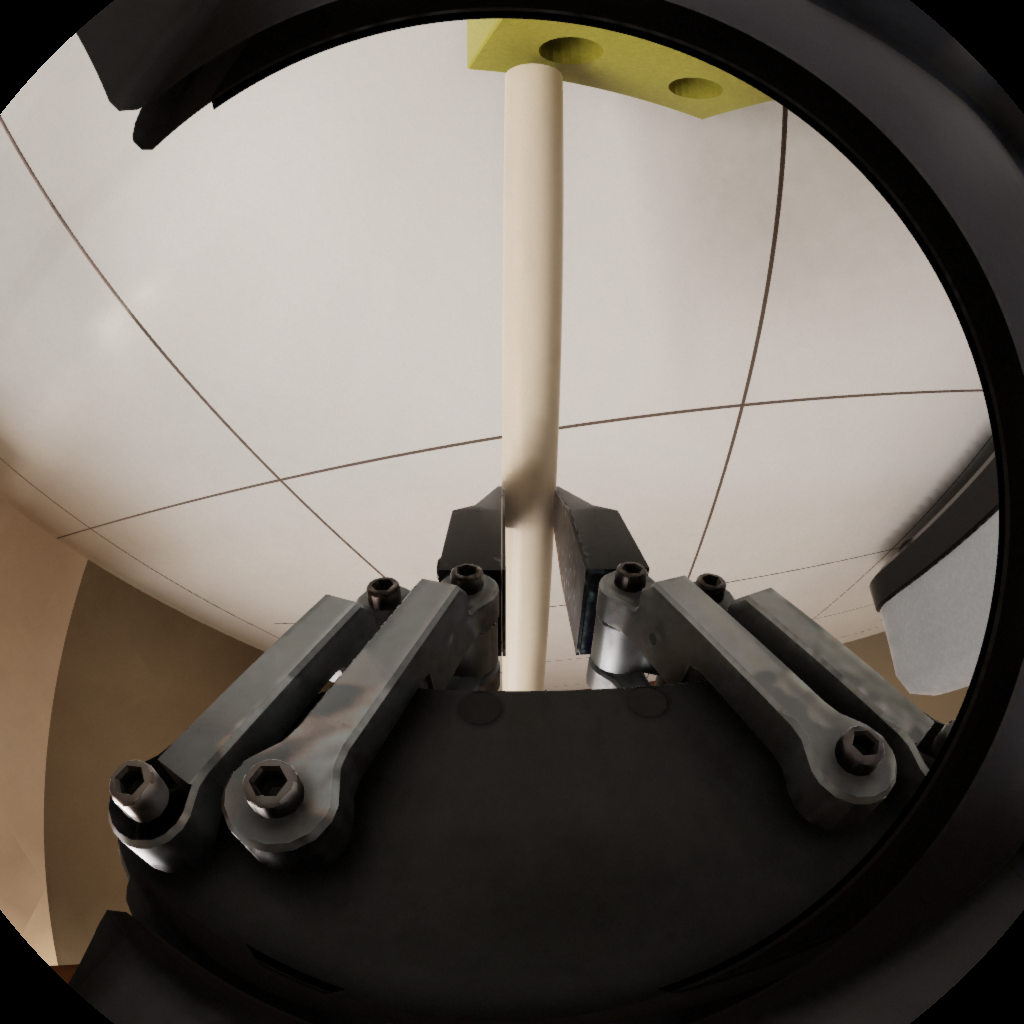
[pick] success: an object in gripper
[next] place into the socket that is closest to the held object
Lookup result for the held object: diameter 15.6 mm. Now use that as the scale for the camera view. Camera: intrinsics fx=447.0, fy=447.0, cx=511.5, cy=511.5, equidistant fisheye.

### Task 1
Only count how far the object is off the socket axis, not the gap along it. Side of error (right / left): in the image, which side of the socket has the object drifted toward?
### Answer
Left
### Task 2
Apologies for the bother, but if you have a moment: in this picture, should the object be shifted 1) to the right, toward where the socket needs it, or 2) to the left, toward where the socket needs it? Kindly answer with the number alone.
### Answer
1
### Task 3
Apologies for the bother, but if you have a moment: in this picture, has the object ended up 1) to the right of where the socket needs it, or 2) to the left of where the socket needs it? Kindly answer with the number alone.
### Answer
2
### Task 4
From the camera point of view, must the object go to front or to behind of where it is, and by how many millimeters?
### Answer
To front, 1.5 mm
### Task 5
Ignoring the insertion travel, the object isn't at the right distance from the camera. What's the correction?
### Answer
Bring it closer to the camera.
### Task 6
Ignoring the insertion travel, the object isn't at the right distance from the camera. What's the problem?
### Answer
It's too far from the camera.
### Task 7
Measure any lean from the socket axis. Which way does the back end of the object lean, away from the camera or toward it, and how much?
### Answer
Toward the camera, 6 degrees.
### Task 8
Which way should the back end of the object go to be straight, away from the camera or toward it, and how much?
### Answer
Away from the camera, 6 degrees.
